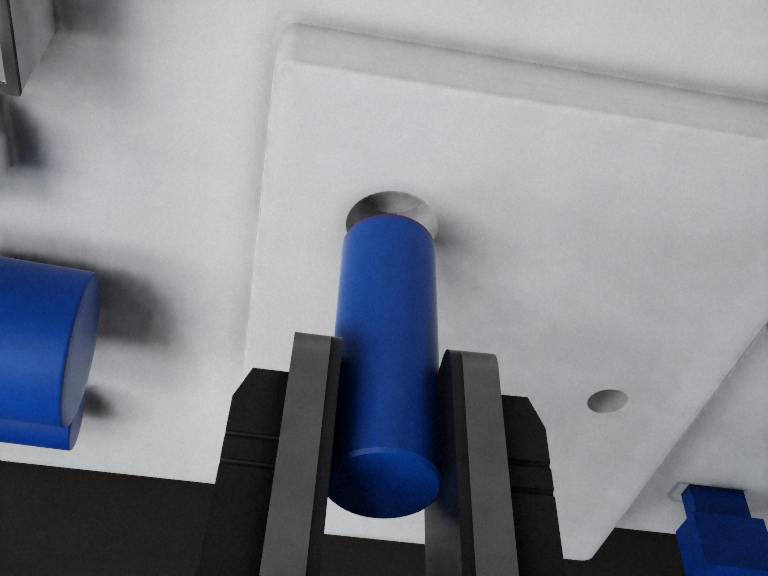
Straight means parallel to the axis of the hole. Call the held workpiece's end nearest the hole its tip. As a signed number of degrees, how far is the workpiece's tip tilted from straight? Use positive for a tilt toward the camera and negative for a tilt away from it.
-3°
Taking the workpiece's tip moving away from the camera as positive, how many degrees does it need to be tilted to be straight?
-3°
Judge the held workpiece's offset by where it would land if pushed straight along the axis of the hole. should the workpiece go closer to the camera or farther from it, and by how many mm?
farther from the camera, 4.4 mm
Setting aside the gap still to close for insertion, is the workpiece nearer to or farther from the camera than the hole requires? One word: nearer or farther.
nearer
